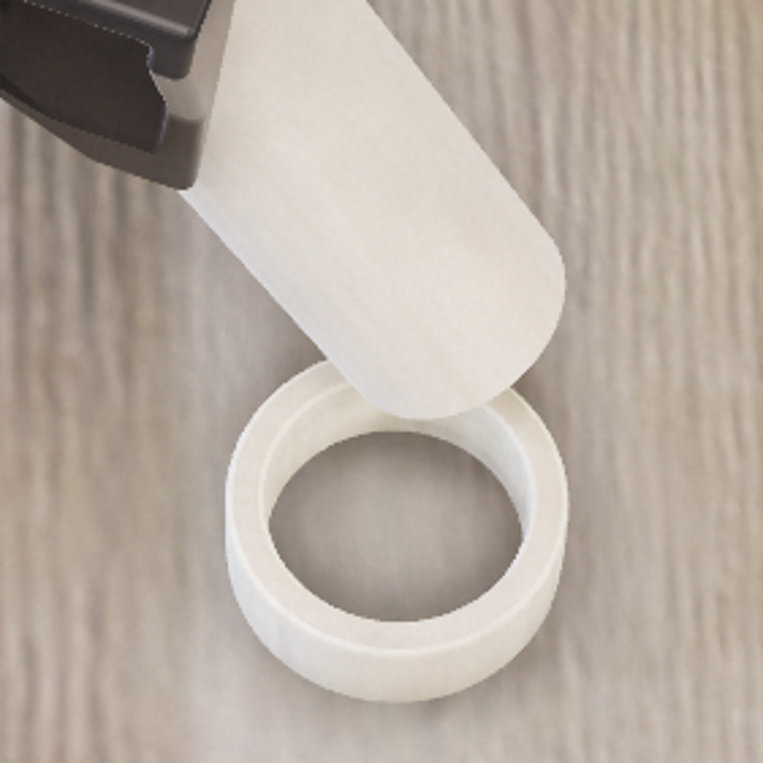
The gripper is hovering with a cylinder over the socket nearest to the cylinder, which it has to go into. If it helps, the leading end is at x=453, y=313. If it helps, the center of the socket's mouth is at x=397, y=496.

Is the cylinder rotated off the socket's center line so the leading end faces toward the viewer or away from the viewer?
Toward
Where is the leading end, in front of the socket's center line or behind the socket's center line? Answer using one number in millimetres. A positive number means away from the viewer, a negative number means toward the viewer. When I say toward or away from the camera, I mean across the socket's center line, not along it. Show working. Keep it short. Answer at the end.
Leading end at x=453, y=313, socket at x=397, y=496
Gap along the axis ≈ 13.8 mm
Pushed straight in, it lands at x=449, y=365
Its miss has a component of 133.7 px away from the viewer
Scale that way ≈ 7.24 px/mm
Offset = 133.7 / 7.24 = 18.5 mm
Answer: 18.5
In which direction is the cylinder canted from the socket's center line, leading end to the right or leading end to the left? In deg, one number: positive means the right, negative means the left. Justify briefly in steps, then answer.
Leading end at x=453, y=313
50 mm back along its center line: x=260, y=82
If it were straight, that would be at x=469, y=99
The difference has a component of 211.1 px to the left
At about 8.98 px/mm, that's 211.1 / 8.98 = 23.5 mm
Its top leans asin(23.5 / 50) = 28° that way, so its leading end points to the right
Answer: 28
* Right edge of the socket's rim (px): x=534, y=504
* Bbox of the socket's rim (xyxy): [262, 374, 532, 622]
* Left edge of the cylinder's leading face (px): x=344, y=337
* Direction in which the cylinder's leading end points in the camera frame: [0.40, 0.53, 0.75]
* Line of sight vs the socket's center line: 26°
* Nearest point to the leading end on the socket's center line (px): x=399, y=446
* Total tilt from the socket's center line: 28°
